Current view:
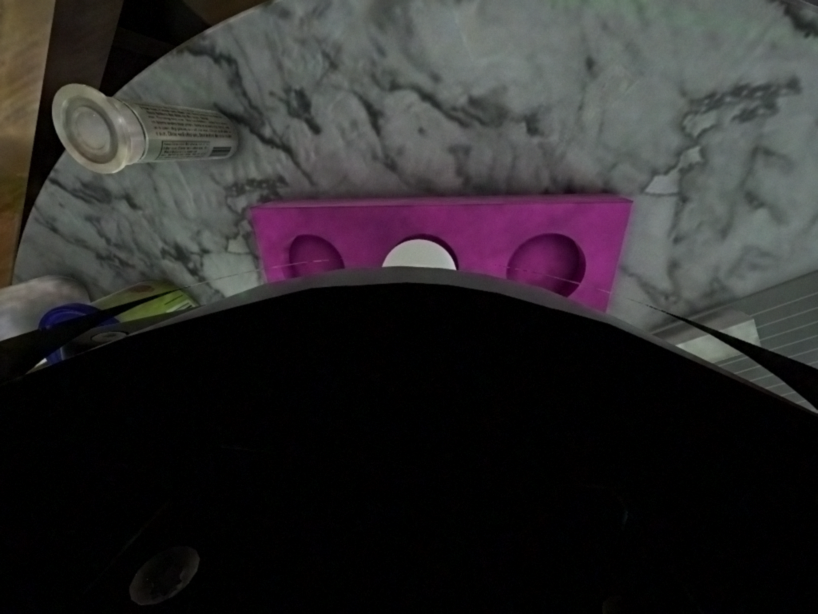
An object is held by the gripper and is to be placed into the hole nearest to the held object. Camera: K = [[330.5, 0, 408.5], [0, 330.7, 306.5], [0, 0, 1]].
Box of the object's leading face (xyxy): [381, 238, 456, 309]
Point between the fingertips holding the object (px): (416, 308)
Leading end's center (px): (418, 276)
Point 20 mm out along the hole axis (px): (418, 280)
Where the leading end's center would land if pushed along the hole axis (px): (422, 266)
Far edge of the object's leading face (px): (407, 308)
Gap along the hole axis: 17.2 mm

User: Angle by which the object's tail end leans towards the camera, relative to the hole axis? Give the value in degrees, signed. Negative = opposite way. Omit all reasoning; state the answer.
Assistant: +2

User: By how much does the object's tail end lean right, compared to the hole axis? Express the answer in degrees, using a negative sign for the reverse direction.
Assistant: +6

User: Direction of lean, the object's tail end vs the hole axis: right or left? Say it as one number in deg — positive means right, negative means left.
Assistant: +6
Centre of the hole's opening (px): (422, 269)
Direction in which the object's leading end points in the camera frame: [0.05, -0.44, 0.90]

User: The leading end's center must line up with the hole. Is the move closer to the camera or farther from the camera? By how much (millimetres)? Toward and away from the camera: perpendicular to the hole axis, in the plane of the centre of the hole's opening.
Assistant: Farther, 1.7 mm

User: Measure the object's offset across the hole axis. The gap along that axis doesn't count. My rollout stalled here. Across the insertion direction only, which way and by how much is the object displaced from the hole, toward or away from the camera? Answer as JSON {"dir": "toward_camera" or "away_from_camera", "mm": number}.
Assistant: {"dir": "toward_camera", "mm": 1.7}
